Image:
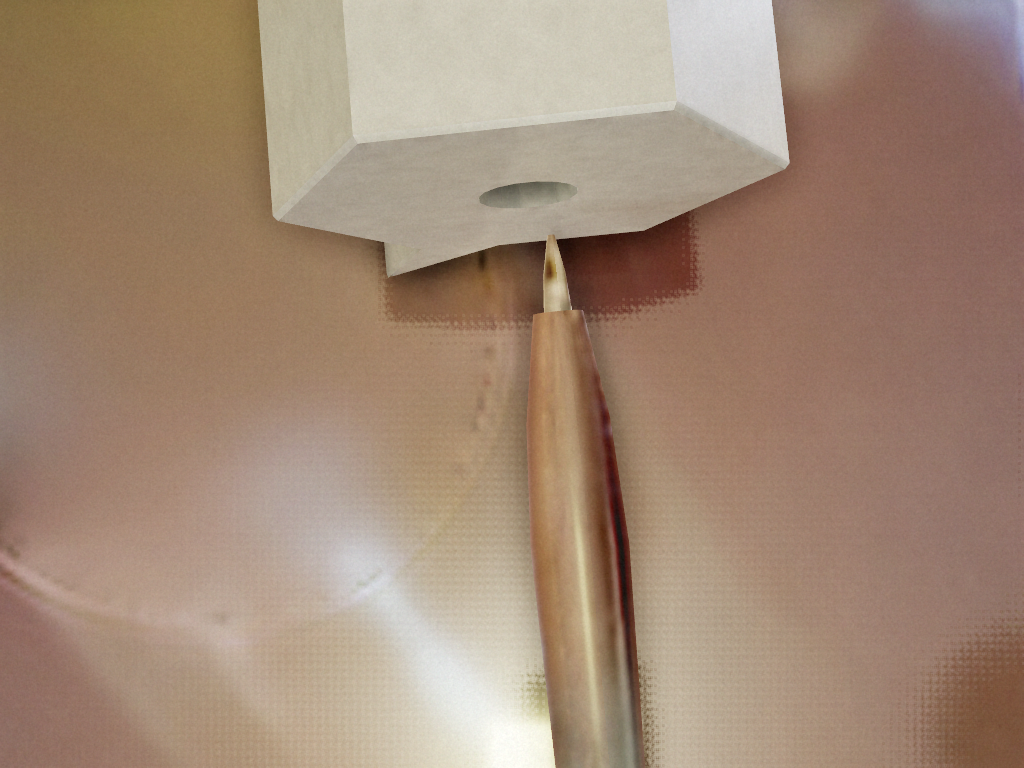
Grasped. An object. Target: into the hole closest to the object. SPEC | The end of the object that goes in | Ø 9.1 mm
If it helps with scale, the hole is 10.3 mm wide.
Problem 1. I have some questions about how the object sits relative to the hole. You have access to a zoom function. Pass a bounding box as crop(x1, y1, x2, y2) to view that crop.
crop(310, 160, 730, 580)
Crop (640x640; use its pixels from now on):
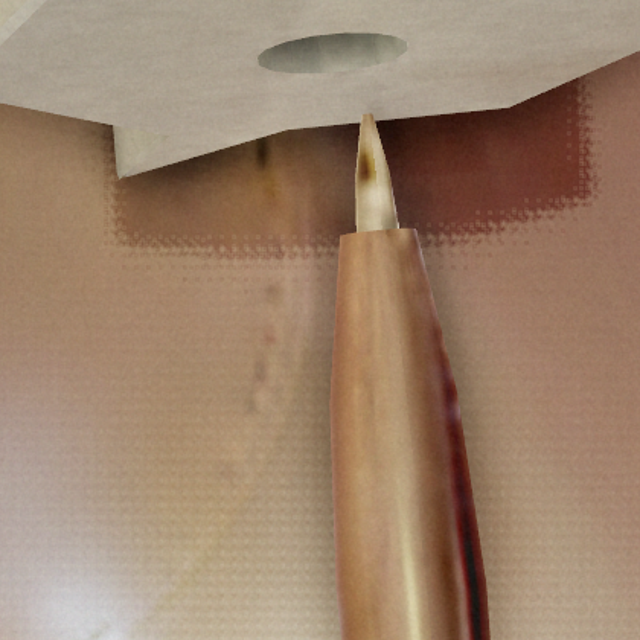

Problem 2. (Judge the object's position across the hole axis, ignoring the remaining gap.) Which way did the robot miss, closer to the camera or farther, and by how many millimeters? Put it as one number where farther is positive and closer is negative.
+6.4 mm

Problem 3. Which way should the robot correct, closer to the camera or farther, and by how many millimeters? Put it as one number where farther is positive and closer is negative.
-6.4 mm

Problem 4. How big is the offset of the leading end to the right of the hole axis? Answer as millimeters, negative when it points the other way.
2.0

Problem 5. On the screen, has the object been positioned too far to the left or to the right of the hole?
It has been positioned too far to the right.

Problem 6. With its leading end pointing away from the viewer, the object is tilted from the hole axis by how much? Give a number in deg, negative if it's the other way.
-4
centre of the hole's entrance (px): (332,54)
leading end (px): (366,114)
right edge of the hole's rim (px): (409,46)
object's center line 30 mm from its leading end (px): (407,538)
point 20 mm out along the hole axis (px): (359,350)
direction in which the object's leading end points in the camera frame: [-0.09, -1.00, 0.01]
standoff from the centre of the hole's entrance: 2.9 mm
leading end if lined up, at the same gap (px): (336,96)
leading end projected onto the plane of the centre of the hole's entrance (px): (363,73)
